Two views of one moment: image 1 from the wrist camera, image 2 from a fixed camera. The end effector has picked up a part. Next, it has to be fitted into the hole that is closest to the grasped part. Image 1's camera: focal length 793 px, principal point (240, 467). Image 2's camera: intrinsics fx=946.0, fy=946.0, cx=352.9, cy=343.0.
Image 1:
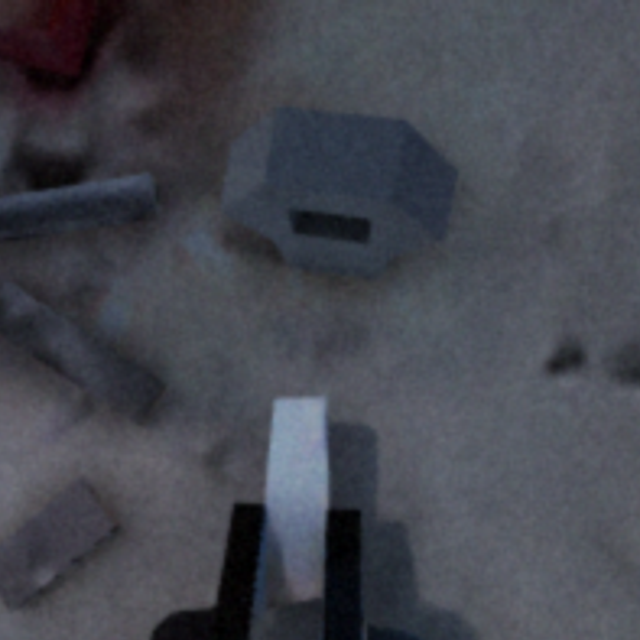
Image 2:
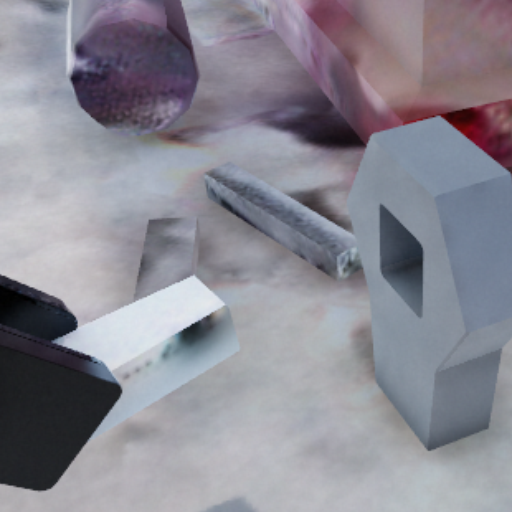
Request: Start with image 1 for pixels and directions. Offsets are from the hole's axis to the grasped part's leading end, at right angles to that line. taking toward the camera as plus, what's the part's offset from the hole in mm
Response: +2 mm
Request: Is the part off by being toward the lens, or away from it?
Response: Toward the lens, 2 mm.
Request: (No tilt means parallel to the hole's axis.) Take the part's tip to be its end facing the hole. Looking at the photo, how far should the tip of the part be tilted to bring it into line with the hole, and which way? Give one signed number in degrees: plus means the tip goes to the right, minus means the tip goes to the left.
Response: 8°
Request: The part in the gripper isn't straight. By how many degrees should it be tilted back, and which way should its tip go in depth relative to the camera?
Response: 6°, tip away from the camera
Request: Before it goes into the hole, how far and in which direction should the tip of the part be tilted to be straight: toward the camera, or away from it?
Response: 6° away from the camera
